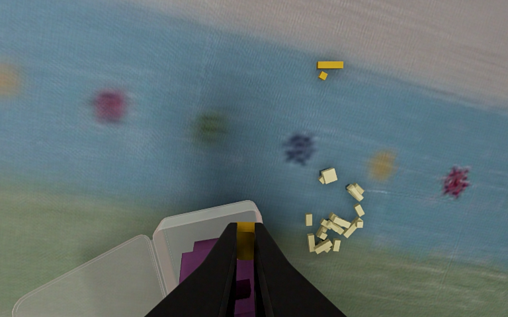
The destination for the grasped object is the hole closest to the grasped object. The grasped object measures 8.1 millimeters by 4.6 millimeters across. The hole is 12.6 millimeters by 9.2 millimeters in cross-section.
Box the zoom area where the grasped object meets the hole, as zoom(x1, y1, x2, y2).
zoom(200, 187, 330, 317)
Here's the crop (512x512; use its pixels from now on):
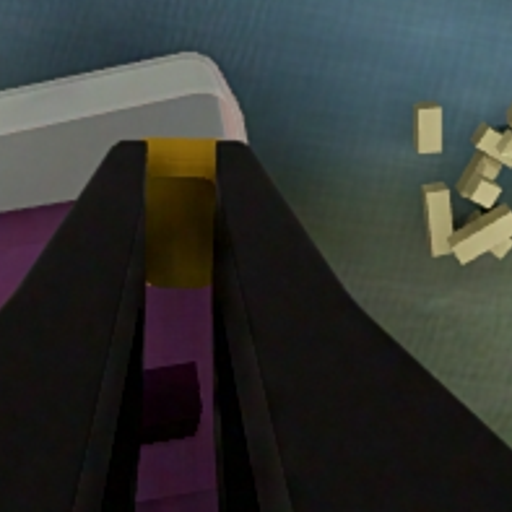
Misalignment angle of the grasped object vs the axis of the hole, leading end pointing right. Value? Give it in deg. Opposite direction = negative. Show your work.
Leading end at [179, 275]
10 mm back along its center line: [180, 202]
If it were straight, that would be at [170, 203]
The difference has a component of 10.6 px right
At about 10.18 px/mm, that's 10.6 / 10.18 = 1.0 mm
Its back end leans asin(1.0 / 10) = 6° that way, so its leading end points left
=> -6
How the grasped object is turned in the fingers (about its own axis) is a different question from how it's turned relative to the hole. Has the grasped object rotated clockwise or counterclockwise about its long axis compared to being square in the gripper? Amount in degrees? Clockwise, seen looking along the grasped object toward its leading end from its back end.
clockwise, 1°
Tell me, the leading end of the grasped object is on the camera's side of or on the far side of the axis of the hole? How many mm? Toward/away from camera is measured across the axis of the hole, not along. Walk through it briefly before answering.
Leading end at [179, 275], hole at [143, 406]
Gap along the axis ≈ 17.5 mm
Pushed straight in, it lands at [194, 386]
Its miss has a component of 9.5 px away from the camera
Scale that way ≈ 7.95 px/mm
Offset = 9.5 / 7.95 = 1.2 mm
=> far side, 1.2 mm
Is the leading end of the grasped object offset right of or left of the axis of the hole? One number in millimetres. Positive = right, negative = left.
5.8
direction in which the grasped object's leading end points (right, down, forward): [-0.03, 0.88, 0.48]
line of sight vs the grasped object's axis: 42°
